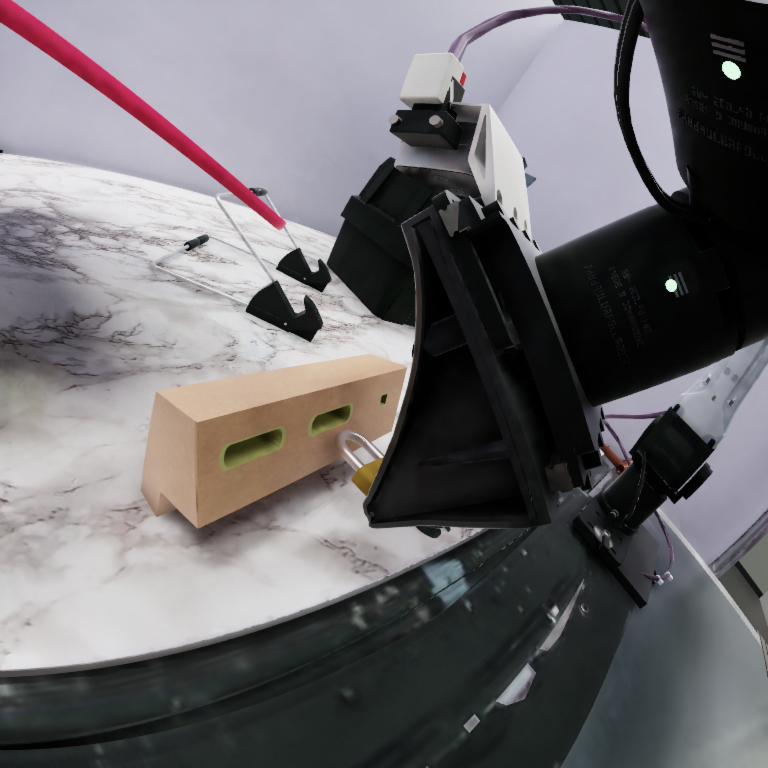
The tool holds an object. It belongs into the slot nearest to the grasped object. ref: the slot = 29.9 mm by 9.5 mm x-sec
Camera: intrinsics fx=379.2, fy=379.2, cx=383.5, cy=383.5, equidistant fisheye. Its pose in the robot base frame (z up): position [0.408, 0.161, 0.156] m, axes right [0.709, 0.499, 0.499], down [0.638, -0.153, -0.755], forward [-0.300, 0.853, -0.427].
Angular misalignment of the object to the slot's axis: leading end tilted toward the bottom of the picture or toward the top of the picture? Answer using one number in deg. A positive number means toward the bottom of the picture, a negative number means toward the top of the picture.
-19
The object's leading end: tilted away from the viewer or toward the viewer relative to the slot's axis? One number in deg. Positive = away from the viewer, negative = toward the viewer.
-8
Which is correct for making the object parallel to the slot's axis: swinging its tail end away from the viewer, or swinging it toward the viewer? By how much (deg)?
8 deg toward
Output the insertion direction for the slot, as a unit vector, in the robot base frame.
[-0.93, 0.00, -0.36]
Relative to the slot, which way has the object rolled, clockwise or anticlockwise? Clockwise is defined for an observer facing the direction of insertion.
Clockwise
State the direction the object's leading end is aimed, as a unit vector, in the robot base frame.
[-1.00, 0.05, 0.00]
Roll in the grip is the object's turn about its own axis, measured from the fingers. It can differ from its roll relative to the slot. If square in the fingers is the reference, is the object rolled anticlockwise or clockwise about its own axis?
Clockwise
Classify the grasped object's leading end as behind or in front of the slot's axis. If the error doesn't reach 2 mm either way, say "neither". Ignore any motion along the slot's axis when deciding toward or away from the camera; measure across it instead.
Behind
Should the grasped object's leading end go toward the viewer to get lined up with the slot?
Yes
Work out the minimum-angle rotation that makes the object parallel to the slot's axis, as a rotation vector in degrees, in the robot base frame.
[-1, -21, 3]
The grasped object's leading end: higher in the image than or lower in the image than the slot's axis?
Lower
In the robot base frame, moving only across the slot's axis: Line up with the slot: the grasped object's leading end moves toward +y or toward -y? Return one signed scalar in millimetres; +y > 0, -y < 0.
-9.0
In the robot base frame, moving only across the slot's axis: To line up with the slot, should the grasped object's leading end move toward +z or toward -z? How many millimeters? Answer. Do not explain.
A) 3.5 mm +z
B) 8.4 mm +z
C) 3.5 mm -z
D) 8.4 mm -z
B
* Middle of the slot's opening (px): (332, 419)
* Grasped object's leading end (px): (340, 431)
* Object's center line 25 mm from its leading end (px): (374, 466)
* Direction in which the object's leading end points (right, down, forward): [-0.69, -0.64, 0.34]
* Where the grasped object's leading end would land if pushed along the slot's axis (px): (340, 431)
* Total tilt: 21 deg
